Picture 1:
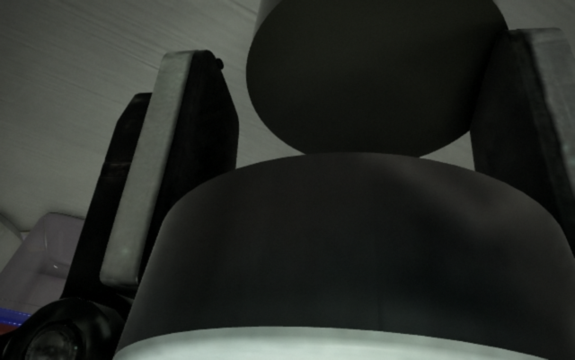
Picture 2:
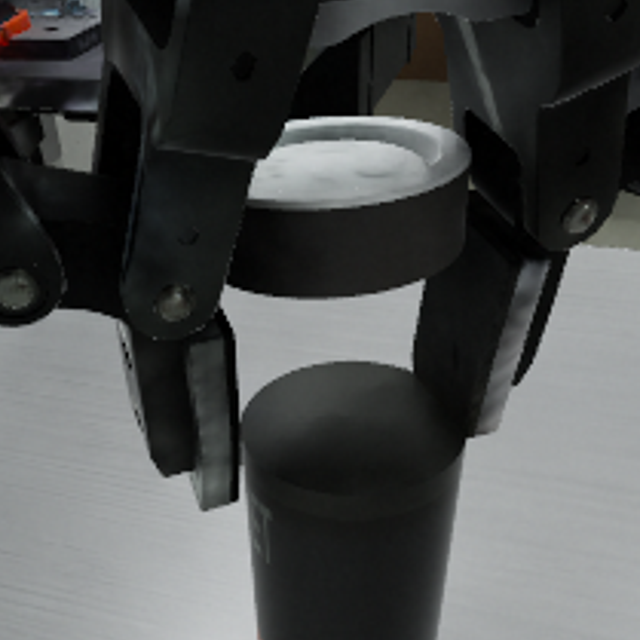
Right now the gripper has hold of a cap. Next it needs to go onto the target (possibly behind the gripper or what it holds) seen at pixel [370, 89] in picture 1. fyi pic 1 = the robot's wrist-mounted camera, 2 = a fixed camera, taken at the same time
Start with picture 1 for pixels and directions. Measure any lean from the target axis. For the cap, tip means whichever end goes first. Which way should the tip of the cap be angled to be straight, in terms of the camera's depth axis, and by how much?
Toward the camera, 4°
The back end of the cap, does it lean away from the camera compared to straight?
No
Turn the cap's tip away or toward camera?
toward
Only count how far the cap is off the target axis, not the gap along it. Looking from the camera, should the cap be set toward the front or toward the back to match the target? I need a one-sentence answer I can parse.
It should be set toward the back.
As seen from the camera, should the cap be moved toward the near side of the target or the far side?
far
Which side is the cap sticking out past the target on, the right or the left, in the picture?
left
